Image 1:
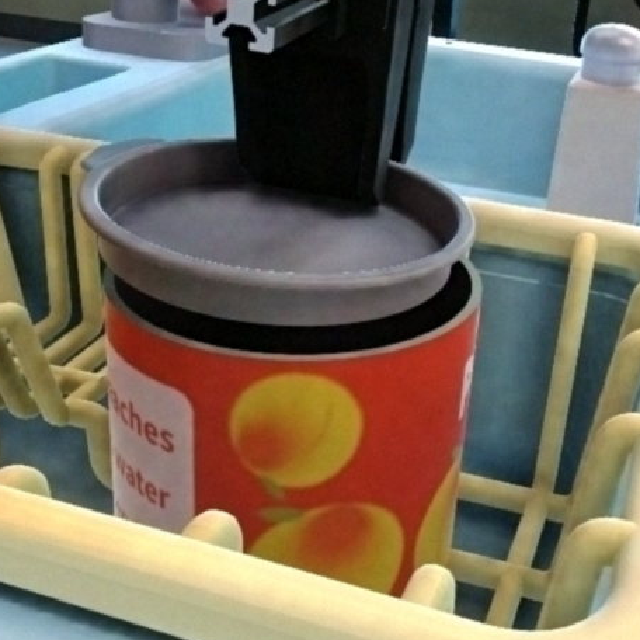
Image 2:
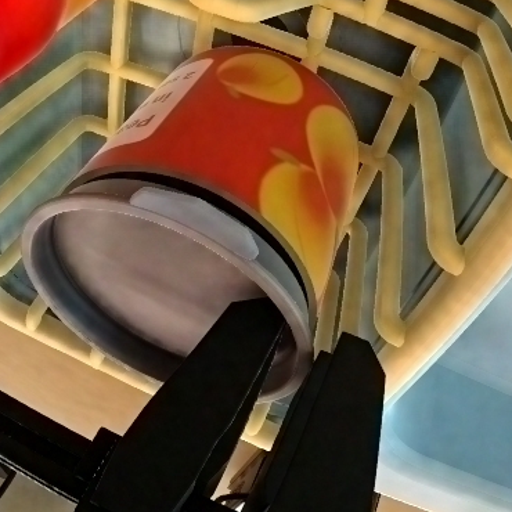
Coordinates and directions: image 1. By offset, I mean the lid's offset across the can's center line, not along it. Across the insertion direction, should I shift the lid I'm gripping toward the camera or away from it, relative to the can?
I should shift it toward the camera.
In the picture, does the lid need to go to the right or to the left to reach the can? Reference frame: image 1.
It needs to go to the right.
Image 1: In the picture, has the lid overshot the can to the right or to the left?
It has overshot to the left.
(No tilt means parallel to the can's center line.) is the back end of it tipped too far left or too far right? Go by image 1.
right
